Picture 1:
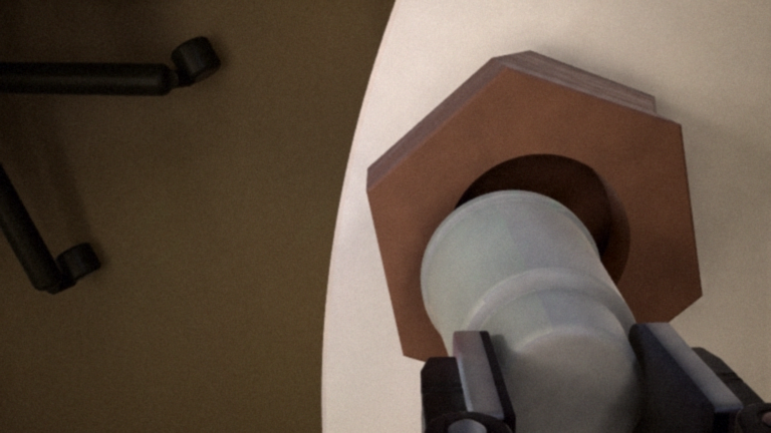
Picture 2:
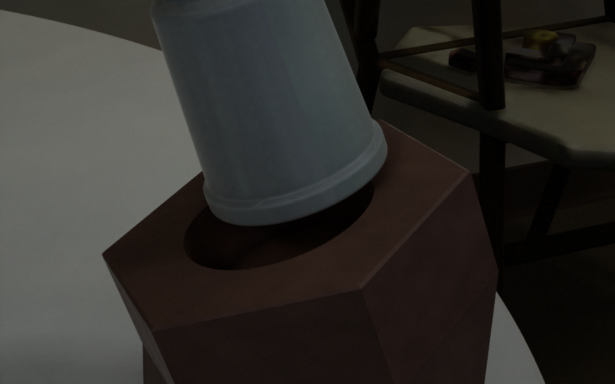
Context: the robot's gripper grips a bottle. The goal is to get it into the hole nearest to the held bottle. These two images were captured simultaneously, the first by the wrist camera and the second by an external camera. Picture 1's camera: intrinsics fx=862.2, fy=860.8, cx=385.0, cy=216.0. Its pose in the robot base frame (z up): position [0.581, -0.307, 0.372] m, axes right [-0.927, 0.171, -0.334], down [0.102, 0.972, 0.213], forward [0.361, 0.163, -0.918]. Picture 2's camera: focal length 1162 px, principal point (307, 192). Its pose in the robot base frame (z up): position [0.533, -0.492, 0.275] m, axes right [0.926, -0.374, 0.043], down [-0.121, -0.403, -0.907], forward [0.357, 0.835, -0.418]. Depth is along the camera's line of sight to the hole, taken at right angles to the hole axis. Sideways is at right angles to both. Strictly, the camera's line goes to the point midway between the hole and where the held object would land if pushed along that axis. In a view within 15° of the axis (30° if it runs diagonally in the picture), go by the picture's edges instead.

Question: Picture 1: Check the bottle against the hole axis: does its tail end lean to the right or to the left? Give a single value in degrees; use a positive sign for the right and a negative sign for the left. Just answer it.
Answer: 0
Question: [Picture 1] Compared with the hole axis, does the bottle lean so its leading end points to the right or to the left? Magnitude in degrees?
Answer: 0 degrees
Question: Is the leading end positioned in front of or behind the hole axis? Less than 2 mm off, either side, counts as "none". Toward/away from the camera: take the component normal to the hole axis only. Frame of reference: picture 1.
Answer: behind
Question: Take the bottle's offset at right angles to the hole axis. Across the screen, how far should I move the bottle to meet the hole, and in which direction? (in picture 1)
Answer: 10.4 mm to the right
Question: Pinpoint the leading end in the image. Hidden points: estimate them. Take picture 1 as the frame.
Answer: (508, 275)
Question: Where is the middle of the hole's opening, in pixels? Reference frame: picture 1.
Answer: (537, 244)
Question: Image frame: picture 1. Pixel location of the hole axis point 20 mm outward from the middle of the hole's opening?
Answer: (552, 268)
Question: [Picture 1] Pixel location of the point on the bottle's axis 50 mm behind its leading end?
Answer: (546, 354)
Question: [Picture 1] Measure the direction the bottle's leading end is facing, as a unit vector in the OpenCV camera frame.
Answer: [-0.02, -0.26, 0.97]
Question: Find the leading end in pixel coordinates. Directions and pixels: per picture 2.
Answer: (298, 175)
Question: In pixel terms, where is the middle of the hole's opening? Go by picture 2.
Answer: (277, 212)
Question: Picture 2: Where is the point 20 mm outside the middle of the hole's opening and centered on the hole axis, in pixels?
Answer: (251, 140)
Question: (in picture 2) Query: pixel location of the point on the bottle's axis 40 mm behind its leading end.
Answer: (244, 28)
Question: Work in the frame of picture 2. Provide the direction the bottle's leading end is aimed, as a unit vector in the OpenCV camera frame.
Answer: [0.31, 0.85, 0.43]
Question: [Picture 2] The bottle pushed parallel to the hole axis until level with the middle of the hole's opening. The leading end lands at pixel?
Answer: (303, 189)
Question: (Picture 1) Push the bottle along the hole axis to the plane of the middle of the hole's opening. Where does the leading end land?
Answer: (506, 270)
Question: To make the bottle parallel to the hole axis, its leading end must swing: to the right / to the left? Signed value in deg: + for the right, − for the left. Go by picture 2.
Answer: 0
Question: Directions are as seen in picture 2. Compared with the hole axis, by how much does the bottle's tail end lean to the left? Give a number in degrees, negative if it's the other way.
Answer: 0
